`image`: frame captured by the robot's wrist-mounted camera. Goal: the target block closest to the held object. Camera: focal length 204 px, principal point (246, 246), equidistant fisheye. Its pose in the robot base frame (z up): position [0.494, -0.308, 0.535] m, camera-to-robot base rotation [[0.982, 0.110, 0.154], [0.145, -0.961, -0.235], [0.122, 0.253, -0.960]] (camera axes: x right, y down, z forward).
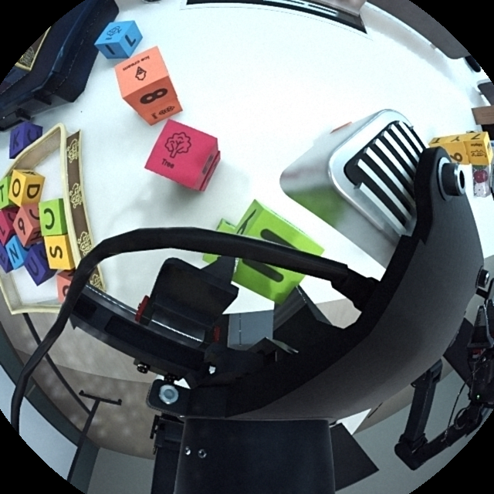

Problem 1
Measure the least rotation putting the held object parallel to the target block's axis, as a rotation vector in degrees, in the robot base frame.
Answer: [-6, 2, 0]

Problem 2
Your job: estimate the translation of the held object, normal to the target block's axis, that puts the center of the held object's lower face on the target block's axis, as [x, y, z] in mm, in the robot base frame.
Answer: [-20.5, -31.0, 0.0]

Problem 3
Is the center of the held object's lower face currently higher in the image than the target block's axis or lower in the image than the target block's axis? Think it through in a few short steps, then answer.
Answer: Leading end at (262, 238), target block at (230, 251)
Gap along the axis ≈ 58.9 mm
Pushed straight on, it lands at (252, 227)
Its miss has a component of 23.8 px up in the image
Scale that way ≈ 0.86 px/mm
Offset = 23.8 / 0.86 = 27.7 mm
Answer: Higher

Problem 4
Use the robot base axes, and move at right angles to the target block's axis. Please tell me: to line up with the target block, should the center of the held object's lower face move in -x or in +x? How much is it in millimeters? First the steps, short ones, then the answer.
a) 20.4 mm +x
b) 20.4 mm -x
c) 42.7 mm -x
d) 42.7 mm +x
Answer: Move right ≈ -24.8 mm, along [0.99, 0.15, 0.00]
Move down in the image ≈ 27.6 mm, along [0.15, -0.99, 0.00]
x: -24.8 × 0.99 + 27.6 × 0.15 = -20.4 mm
Answer: b

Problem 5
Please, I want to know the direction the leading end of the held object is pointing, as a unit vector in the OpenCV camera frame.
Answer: [-0.08, -0.35, 0.94]

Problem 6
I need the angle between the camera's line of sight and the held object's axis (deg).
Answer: 20
